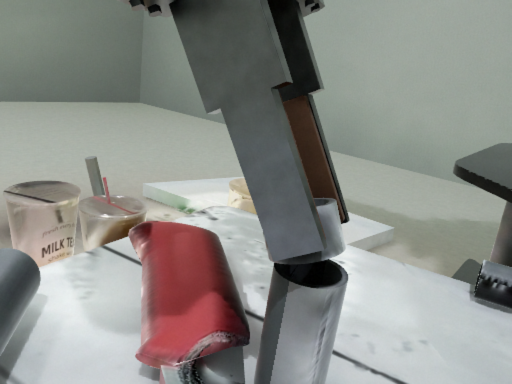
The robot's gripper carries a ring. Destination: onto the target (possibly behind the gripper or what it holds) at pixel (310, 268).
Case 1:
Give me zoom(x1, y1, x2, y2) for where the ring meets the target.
zoom(200, 150, 360, 310)
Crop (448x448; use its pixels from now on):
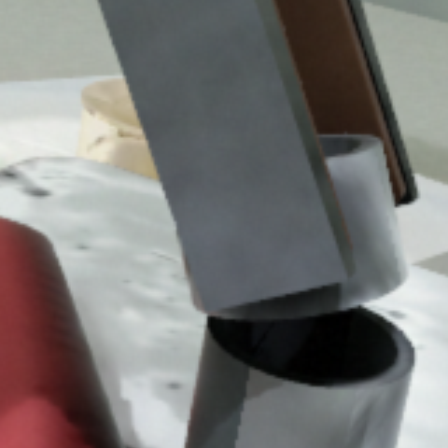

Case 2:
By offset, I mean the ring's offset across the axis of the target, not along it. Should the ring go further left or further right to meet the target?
right

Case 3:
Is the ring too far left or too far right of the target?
left

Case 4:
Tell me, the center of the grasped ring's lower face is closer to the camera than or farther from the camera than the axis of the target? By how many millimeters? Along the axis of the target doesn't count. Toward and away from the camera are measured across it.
farther, 1 mm

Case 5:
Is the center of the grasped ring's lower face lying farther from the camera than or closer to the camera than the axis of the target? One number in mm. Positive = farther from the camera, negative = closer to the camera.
1

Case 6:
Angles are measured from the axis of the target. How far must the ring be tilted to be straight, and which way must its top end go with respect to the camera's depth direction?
9 degrees, top end toward the camera

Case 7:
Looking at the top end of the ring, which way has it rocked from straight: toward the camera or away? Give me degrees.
Away from the camera, 9°
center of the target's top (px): (310, 333)
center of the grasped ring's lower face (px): (301, 291)
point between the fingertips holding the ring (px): (320, 240)
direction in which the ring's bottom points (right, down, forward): [0.18, 0.98, 0.08]
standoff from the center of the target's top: 5 mm
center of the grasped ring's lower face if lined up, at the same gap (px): (316, 297)
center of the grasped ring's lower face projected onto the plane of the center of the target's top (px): (295, 326)
